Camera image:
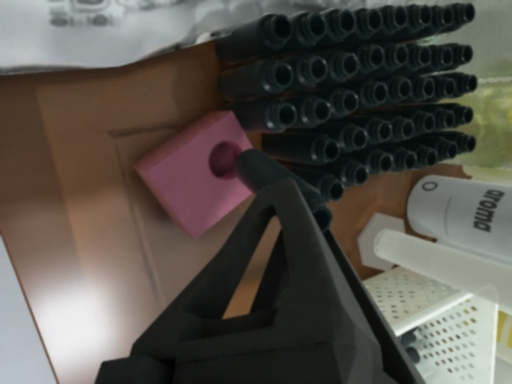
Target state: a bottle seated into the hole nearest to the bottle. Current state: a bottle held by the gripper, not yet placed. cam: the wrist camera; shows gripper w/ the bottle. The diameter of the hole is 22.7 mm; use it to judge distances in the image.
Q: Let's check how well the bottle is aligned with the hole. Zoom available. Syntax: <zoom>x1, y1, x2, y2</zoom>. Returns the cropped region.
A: <zoom>180, 110, 290, 220</zoom>
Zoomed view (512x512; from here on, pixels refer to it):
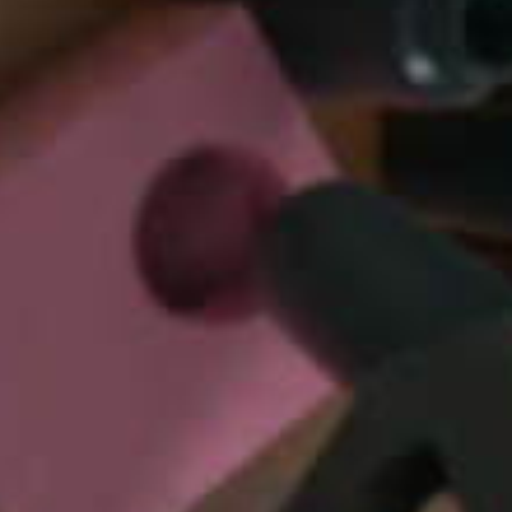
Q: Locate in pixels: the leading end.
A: (327, 259)
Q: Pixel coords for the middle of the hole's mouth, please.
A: (218, 235)
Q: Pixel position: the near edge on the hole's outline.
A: (133, 217)
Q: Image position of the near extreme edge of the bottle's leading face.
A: (251, 242)
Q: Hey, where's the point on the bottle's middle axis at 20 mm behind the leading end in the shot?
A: (406, 324)
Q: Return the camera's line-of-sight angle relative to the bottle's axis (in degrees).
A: 31 deg
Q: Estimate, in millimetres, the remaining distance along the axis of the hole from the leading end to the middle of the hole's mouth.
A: 28 mm
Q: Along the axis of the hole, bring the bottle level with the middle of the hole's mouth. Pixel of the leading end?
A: (218, 236)
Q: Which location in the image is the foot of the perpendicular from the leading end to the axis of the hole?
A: (328, 258)
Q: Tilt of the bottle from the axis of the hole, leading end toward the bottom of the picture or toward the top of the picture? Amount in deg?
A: up, 14 deg
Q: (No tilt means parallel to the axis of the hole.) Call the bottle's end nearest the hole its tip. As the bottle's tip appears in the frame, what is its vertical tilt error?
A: Tip tilted up
